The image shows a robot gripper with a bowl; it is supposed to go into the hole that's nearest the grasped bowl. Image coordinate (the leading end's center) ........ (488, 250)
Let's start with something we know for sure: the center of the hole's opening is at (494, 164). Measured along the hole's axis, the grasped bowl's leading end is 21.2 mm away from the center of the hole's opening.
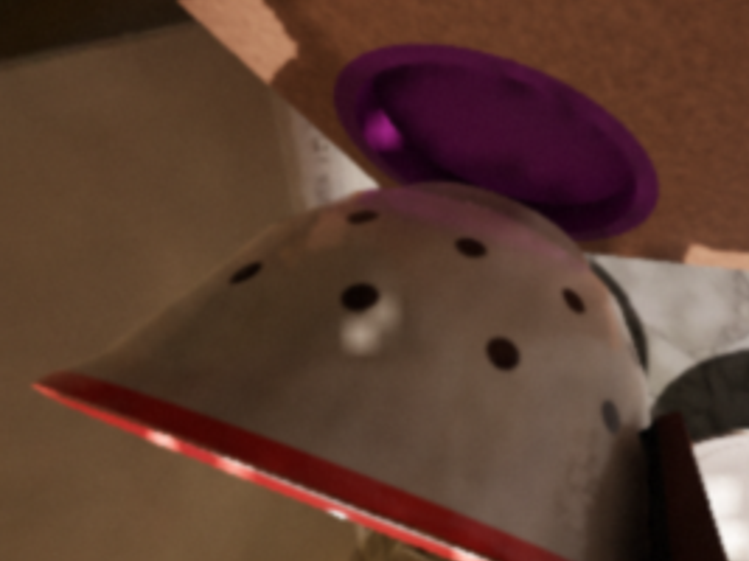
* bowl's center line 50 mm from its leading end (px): (393, 463)
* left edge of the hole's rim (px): (354, 112)
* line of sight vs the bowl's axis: 63.8 degrees
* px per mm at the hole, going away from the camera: 1.8
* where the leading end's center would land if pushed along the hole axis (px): (513, 180)

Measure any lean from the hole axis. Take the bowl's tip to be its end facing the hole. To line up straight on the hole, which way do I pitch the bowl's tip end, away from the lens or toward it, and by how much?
Toward the lens, 6.8°

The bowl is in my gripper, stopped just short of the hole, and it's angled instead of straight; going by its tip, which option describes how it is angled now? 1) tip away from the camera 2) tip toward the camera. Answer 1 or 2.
1

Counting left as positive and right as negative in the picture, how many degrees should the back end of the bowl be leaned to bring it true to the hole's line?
-3.9°

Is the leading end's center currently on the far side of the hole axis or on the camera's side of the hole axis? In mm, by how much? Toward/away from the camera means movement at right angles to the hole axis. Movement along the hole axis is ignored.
far side, 5 mm

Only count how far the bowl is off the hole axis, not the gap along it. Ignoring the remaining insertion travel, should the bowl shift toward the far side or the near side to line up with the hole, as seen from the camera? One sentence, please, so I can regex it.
It should shift toward the near side.
